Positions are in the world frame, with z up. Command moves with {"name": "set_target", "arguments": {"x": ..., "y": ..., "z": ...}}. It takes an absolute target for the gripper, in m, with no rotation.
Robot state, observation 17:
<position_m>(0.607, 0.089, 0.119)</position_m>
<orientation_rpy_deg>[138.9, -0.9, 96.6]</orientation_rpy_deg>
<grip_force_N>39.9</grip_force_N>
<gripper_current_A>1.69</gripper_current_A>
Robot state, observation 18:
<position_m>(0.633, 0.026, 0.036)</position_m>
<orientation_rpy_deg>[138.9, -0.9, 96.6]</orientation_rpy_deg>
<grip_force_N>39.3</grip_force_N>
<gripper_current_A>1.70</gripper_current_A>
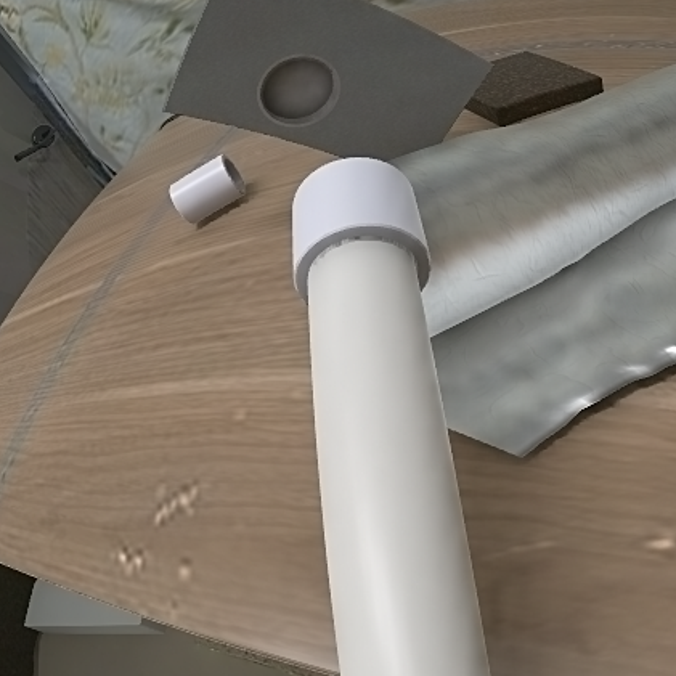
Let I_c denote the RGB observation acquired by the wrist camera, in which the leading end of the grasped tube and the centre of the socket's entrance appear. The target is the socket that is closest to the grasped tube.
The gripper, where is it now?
(0.633, 0.026, 0.036)
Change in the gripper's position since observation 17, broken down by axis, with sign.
(0.026, -0.063, -0.083)
